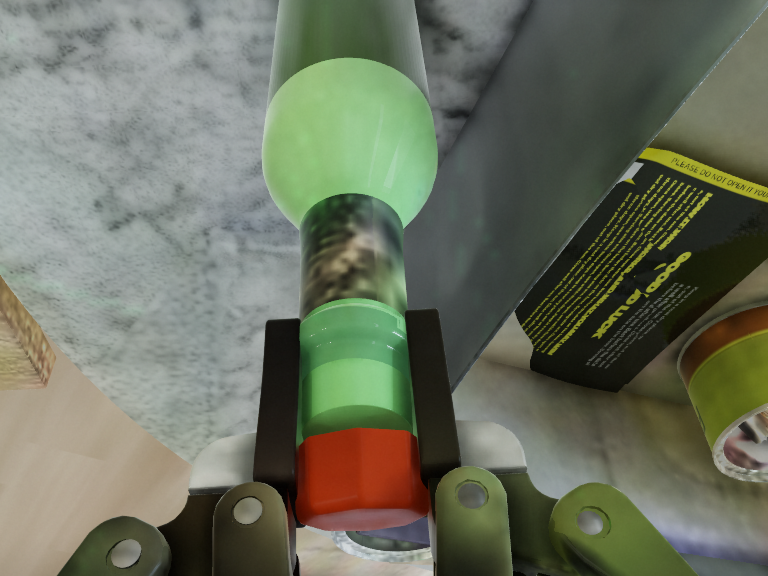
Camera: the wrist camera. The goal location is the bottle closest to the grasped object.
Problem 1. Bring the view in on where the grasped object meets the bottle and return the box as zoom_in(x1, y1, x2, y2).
zoom_in(240, 300, 480, 540)
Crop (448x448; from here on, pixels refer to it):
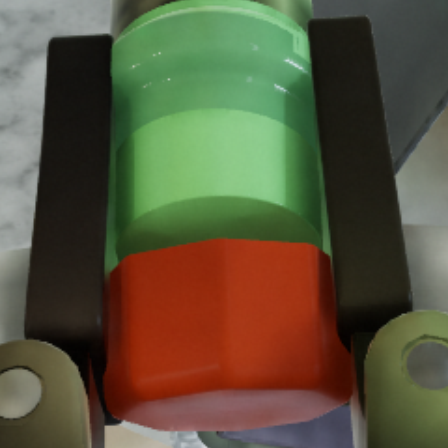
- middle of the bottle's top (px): [218, 256]
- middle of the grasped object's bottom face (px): [223, 274]
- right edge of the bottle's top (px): [324, 252]
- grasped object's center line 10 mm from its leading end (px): [228, 375]
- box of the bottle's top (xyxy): [113, 194, 324, 310]
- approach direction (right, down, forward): [-0.04, -0.72, 0.69]
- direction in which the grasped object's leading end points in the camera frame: [-0.07, -0.88, 0.47]
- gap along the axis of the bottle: 3.7 mm
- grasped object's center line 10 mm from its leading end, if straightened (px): [225, 365]
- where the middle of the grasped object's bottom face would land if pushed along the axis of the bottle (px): [222, 243]
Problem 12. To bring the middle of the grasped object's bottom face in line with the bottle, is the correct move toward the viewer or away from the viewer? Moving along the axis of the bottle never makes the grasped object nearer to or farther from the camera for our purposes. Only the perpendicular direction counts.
away
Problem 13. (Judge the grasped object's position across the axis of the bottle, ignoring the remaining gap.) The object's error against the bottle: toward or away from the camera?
Toward
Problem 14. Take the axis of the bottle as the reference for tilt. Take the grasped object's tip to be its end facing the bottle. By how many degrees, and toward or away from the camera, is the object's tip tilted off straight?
16 degrees, toward the camera.
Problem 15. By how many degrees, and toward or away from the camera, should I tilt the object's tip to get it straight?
16 degrees, away from the camera.
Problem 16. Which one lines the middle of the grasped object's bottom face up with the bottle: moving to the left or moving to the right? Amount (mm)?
left, 0.4 mm
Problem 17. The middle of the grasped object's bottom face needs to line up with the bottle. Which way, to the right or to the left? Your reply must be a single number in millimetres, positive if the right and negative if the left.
-0.4
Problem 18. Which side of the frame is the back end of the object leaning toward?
Right
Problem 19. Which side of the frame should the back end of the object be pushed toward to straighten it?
Left
